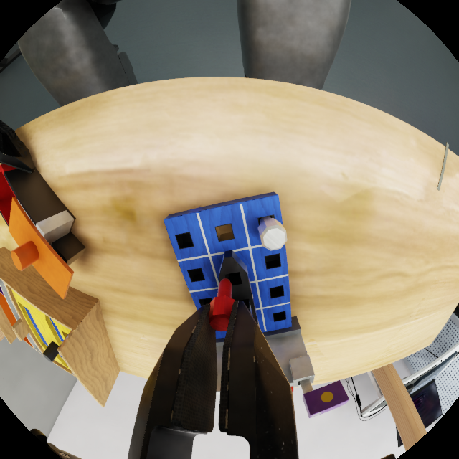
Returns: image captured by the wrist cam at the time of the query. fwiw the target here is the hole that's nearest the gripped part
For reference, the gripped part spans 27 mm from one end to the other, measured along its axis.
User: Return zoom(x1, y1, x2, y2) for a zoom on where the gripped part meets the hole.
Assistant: zoom(170, 240, 270, 340)
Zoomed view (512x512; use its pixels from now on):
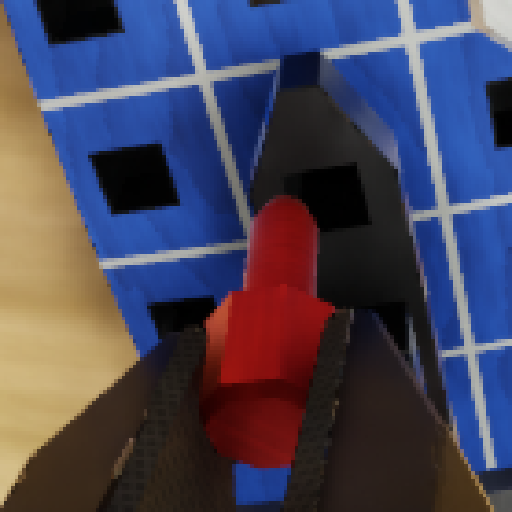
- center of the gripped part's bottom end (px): (285, 210)
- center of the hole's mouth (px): (326, 200)
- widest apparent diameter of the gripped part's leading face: 54 px
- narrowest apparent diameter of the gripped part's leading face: 40 px
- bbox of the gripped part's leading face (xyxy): [259, 190, 312, 230]
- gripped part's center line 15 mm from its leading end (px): (276, 323)
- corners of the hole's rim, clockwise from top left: (279, 175), (356, 162), (371, 224), (297, 236)
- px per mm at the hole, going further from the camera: 8.2
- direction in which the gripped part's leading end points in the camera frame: [0.04, -0.43, 0.90]
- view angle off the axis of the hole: 34°
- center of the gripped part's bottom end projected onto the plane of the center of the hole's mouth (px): (287, 194)
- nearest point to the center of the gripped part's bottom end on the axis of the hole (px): (326, 217)
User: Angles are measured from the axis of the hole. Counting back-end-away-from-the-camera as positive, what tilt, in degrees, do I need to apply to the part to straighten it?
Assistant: -6 degrees
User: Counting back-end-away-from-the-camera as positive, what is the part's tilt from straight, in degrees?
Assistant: 6 degrees
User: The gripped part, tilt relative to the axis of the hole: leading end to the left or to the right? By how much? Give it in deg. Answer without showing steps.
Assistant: 0°
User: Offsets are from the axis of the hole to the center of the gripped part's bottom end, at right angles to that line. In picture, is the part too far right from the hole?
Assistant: No
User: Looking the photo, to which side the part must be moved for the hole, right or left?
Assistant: Right
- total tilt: 6°
